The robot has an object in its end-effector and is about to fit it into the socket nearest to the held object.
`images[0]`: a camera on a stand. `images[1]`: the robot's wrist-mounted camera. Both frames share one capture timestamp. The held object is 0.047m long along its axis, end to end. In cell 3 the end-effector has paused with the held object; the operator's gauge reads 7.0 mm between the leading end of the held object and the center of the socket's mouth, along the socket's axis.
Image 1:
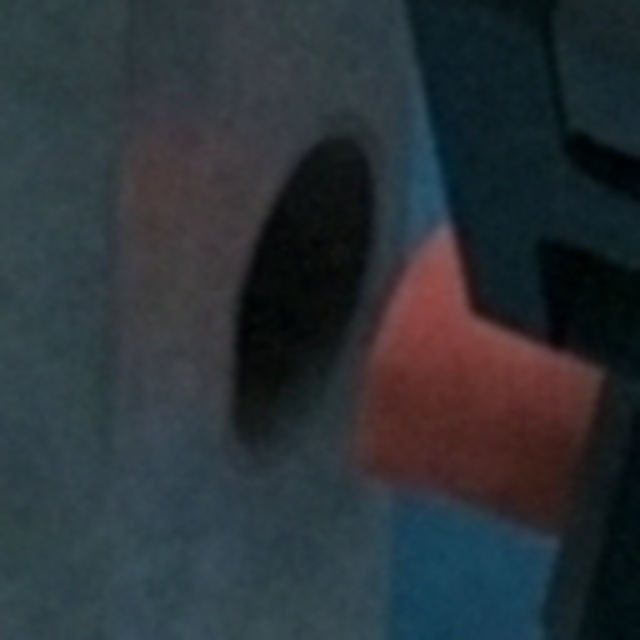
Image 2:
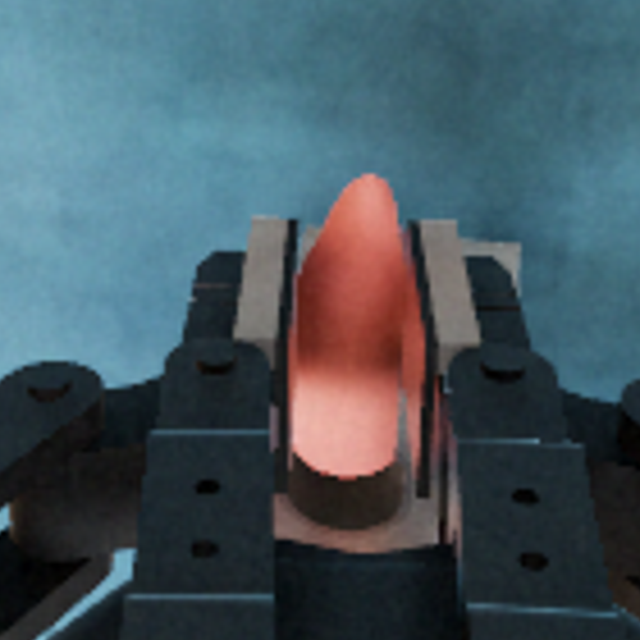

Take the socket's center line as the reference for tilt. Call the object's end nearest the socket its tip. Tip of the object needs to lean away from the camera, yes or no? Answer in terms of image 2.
Yes
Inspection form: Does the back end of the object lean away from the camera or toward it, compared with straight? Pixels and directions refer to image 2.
The back end leans 3° away from the camera.
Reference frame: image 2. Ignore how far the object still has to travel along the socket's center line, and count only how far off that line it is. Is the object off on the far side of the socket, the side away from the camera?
Yes
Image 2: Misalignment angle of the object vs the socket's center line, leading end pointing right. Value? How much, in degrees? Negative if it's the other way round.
-1
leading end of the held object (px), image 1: [418, 350]
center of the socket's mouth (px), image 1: [302, 289]
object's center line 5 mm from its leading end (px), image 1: [500, 379]
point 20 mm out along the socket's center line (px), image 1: [636, 384]
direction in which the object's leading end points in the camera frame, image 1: [-0.84, -0.33, 0.43]
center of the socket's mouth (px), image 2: [344, 483]
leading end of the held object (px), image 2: [345, 440]
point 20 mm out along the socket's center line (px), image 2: [347, 385]
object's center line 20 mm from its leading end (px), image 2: [352, 333]
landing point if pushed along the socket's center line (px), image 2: [344, 473]
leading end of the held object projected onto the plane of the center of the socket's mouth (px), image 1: [303, 317]
